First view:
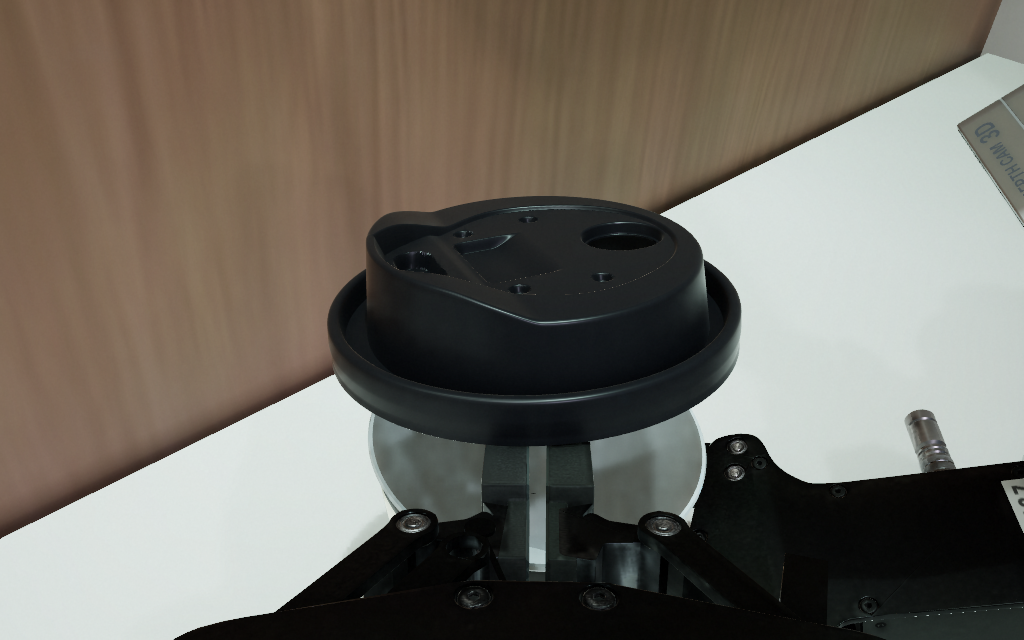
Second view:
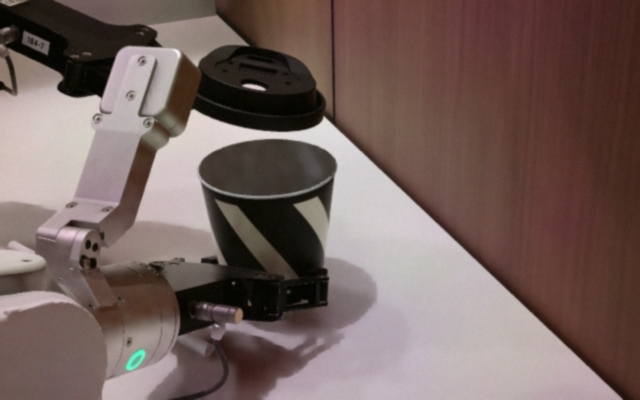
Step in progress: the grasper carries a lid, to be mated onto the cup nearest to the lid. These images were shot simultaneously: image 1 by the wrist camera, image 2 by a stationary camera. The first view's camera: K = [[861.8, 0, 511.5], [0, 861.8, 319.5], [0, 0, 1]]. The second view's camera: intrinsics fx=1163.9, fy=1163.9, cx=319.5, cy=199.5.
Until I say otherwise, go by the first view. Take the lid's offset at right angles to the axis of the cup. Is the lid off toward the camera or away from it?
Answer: toward

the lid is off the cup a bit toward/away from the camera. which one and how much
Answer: toward, 11 mm

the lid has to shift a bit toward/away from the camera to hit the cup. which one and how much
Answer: away, 11 mm

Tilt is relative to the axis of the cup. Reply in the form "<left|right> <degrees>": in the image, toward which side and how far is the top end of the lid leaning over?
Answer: left 7

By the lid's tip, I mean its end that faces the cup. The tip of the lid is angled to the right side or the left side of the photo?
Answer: It is angled to the right side.

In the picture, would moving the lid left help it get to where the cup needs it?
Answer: No

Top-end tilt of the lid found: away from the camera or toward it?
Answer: The top end is tilted 10° away from the camera.

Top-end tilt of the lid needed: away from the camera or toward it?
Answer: The top end needs tilting 10° toward the camera.

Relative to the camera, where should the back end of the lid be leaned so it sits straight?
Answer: Toward the camera
